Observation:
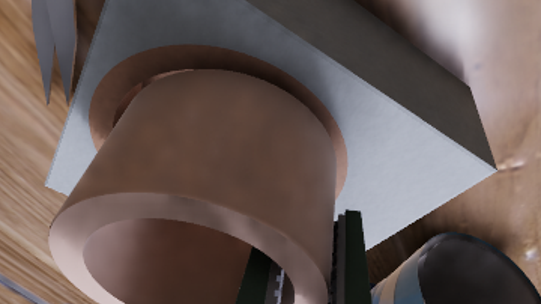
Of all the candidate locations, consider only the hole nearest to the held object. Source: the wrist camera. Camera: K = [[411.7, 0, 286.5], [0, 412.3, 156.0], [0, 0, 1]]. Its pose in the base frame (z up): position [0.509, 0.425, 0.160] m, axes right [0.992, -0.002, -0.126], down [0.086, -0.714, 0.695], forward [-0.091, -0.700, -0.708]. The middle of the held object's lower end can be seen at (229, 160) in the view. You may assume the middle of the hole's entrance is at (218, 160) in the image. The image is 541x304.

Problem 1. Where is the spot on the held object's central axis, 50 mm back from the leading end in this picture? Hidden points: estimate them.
(189, 284)

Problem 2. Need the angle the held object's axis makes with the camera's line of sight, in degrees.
47°

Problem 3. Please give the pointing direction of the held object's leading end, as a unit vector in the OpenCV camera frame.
[0.13, -0.69, 0.71]

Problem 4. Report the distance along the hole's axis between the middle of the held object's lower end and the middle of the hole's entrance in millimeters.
4.2 mm

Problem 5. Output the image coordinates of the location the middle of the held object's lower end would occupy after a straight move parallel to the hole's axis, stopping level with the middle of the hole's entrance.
(231, 153)

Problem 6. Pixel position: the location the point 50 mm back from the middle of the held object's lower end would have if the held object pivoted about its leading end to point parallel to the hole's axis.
(189, 285)

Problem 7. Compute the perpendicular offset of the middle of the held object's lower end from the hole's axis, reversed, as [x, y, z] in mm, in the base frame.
[-5.9, -4.8, 0.0]

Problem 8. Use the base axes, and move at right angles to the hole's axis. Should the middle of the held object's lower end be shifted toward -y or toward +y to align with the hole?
-y

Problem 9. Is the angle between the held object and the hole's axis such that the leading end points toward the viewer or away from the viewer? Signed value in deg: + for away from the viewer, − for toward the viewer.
0

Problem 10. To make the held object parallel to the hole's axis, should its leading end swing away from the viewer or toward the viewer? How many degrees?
0°

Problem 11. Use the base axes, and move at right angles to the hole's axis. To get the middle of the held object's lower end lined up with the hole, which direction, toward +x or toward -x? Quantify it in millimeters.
-x, 5.9 mm

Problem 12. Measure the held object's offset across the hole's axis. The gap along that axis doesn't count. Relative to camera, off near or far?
Near

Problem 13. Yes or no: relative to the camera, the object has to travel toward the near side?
No

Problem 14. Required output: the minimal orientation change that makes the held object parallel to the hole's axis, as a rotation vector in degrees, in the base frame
[0, 0, 0]

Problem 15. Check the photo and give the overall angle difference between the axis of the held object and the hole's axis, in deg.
0°
